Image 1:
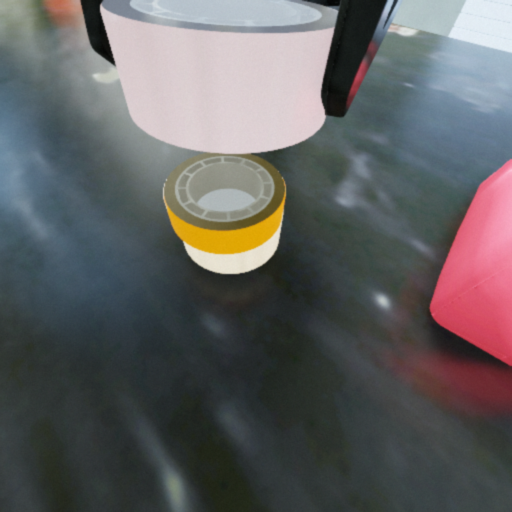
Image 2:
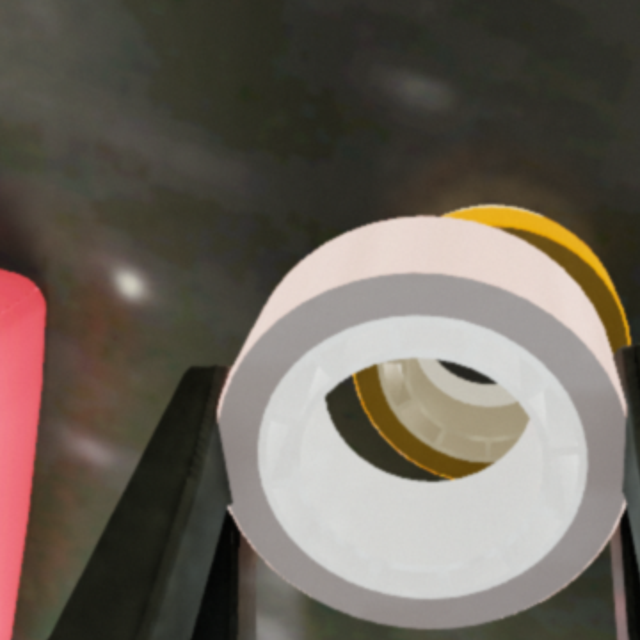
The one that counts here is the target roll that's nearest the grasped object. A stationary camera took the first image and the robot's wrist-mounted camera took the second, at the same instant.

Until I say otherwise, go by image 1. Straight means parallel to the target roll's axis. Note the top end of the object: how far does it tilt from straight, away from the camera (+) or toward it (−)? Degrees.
5°
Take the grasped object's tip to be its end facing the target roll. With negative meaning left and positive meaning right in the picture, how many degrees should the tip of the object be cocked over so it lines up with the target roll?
2°
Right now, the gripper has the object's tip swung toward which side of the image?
Left
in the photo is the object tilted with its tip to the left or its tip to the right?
left
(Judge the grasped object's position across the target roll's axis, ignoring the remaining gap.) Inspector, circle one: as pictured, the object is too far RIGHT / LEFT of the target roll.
Right
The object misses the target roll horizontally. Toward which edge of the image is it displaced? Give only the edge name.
right
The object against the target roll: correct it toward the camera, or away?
away
